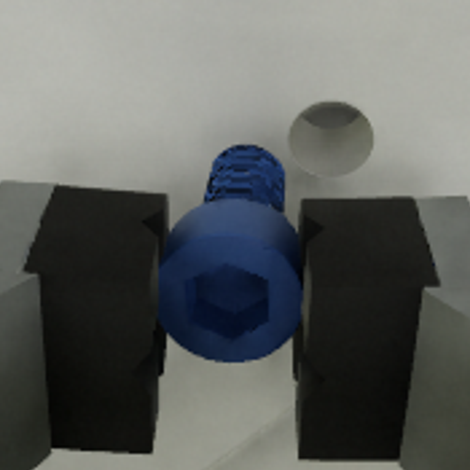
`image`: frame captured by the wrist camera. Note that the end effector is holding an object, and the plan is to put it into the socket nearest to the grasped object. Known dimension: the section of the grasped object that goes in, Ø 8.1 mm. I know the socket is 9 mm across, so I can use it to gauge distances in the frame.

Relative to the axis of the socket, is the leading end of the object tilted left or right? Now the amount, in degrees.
0.5 degrees left
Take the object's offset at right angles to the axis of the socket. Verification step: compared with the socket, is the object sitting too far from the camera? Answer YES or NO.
YES
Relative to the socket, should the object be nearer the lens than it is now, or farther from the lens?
Nearer
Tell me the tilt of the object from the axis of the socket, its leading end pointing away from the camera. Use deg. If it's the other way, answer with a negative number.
4.2
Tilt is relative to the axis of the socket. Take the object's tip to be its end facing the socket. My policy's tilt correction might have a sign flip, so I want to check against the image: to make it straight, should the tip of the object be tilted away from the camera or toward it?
The tip should be tilted toward the camera.
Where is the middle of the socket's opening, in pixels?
(331, 140)
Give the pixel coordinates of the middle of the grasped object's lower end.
(248, 177)
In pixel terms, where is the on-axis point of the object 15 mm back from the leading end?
(238, 236)
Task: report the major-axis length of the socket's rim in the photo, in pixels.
84
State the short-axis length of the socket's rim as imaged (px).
75
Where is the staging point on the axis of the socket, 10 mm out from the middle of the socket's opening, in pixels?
(331, 181)
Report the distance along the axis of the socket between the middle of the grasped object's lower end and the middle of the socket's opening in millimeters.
1.5 mm
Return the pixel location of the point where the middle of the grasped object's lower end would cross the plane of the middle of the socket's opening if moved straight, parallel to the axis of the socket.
(249, 171)
